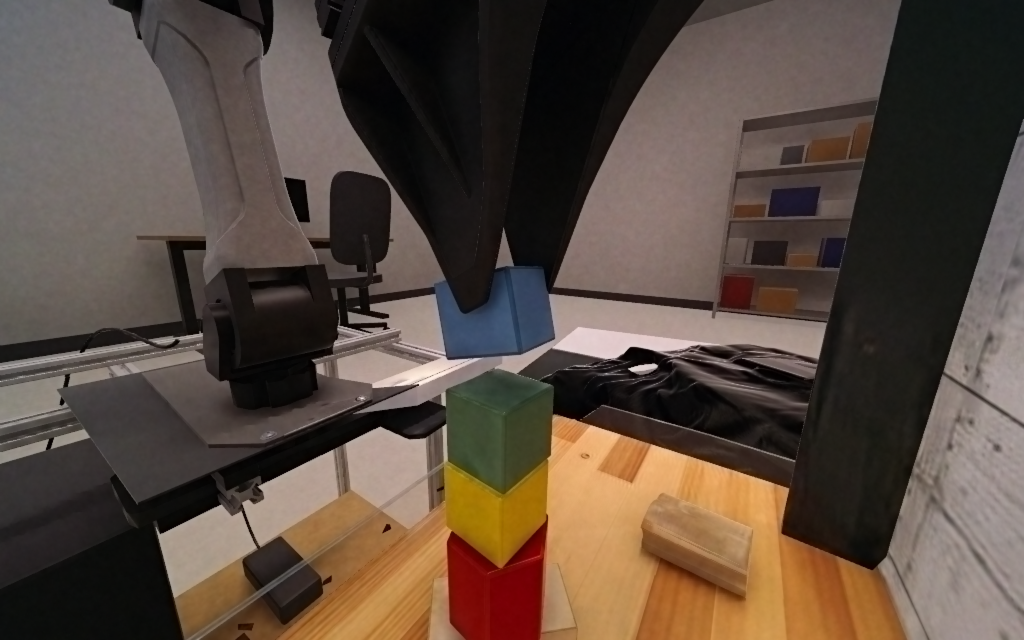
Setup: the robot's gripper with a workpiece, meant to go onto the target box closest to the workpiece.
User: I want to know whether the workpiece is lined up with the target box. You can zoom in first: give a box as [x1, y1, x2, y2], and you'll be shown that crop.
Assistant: [420, 260, 610, 450]
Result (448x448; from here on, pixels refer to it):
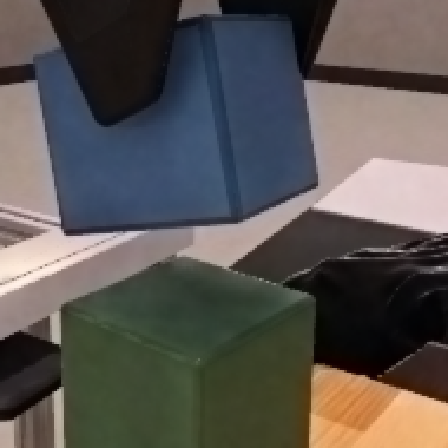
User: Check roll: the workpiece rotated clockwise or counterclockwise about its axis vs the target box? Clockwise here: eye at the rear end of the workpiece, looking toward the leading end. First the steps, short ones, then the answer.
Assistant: Across its leading end, its midline runs from [116, 218] to [285, 204]
Matched to the target box, that would run from [128, 214] to [275, 208]
So it's rolled about 11° counterclockwise
Answer: counterclockwise
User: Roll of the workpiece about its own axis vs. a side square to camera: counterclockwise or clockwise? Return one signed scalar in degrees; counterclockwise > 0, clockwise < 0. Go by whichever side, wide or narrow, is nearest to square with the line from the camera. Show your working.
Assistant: Across its leading end, its midline runs from [116, 218] to [285, 204]
Square to the camera, that would run from [97, 228] to [293, 195]
So it's rolled about 32° clockwise
Answer: -32
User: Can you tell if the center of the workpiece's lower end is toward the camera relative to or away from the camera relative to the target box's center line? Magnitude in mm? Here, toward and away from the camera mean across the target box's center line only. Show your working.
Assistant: Leading end at [196, 211], target box at [190, 298]
Gap along the axis ≈ 13.7 mm
Pushed straight on, it lands at [195, 294]
Its miss has a component of 3.8 px away from the camera
Scale that way ≈ 2.61 px/mm
Offset = 3.8 / 2.61 = 1.5 mm
Answer: 1.5 mm away
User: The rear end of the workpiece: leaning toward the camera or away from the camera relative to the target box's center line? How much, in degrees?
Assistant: 10° away
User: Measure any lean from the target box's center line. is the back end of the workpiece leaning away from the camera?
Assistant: yes
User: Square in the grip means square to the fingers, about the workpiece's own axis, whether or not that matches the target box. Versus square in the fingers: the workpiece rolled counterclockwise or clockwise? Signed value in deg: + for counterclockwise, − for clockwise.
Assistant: 16
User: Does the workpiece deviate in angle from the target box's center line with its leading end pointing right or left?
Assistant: right
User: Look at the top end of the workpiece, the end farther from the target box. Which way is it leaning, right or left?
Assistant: Left
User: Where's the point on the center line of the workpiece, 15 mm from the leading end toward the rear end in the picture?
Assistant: [180, 115]
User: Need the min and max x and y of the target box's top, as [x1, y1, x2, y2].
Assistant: [58, 252, 319, 361]
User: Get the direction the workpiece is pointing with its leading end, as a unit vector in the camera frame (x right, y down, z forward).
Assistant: [0.16, 0.99, 0.05]
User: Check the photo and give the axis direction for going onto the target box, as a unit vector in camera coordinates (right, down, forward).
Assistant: [-0.01, 0.97, 0.22]
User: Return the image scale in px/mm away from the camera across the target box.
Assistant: 2.6
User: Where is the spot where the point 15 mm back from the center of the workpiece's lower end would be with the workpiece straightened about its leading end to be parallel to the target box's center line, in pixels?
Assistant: [196, 115]
